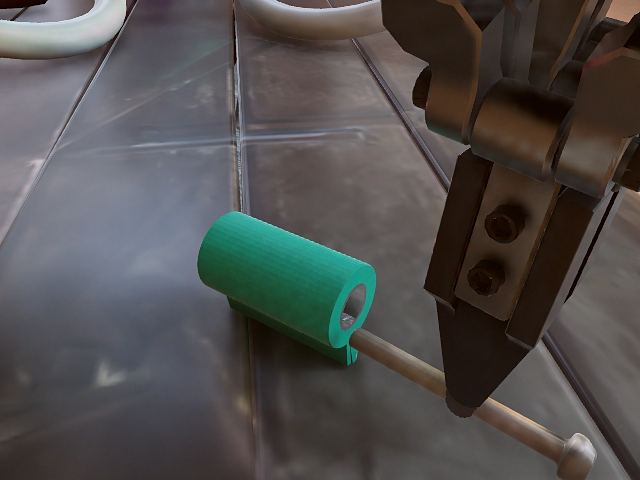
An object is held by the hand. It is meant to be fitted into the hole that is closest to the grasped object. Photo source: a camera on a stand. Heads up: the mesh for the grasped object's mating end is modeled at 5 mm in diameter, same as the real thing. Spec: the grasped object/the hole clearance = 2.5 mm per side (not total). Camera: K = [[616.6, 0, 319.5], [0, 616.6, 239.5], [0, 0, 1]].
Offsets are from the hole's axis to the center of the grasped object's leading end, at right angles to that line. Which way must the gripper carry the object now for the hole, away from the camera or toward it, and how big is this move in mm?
Away from the camera, 1.8 mm.
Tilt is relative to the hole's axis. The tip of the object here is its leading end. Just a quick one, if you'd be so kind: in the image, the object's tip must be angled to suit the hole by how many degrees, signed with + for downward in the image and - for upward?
+3°
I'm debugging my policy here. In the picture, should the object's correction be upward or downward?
Upward
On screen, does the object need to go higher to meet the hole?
Yes
